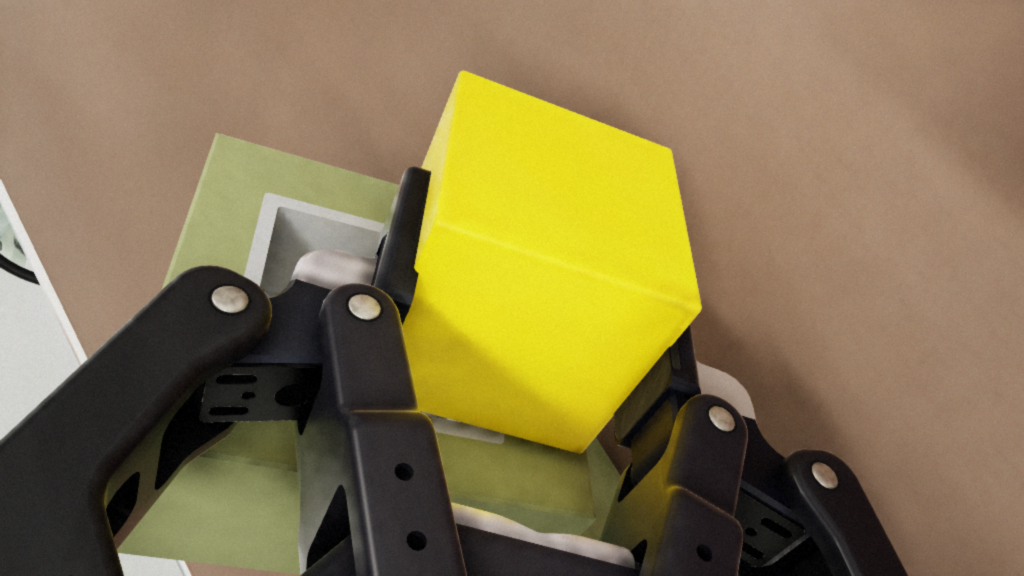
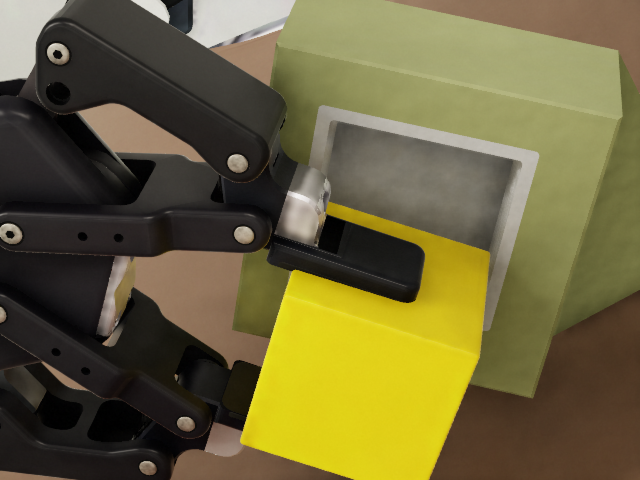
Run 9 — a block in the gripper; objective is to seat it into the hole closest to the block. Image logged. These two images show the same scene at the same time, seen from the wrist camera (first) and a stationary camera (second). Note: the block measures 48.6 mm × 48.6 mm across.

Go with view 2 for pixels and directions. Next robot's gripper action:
Turn the block 6° anticlockwise, as seen from its rear end. Move the block 3.4 mm to the right and 23.8 mm toward the viewer. Then push it straight in.
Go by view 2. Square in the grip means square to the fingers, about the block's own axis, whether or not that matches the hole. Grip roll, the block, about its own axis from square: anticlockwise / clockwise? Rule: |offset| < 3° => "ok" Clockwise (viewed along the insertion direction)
ok
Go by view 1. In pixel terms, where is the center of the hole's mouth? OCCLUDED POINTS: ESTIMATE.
[377, 310]
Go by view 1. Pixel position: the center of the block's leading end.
[481, 339]
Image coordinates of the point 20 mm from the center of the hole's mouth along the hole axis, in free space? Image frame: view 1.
[404, 248]
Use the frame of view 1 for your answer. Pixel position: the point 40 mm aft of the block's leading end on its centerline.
[554, 212]
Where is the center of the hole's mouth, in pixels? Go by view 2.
[407, 222]
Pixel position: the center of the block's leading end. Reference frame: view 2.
[379, 295]
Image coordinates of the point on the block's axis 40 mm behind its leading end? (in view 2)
[359, 381]
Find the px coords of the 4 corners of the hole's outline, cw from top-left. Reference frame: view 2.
[330, 119], [523, 161], [479, 318], [301, 278]
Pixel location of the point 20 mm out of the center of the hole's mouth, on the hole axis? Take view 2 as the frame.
[399, 262]
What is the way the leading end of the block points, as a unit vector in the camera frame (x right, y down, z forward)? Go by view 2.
[0.16, -0.50, 0.85]
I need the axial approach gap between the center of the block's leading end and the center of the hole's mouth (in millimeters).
1.8 mm
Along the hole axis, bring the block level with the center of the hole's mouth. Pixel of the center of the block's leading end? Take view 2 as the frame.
[379, 291]
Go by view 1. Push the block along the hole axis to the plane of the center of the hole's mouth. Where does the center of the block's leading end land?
[478, 344]
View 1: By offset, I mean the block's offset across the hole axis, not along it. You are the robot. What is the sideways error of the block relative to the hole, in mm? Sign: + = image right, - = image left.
+23.6 mm
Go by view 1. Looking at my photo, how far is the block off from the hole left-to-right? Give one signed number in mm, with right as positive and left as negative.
+23.6 mm
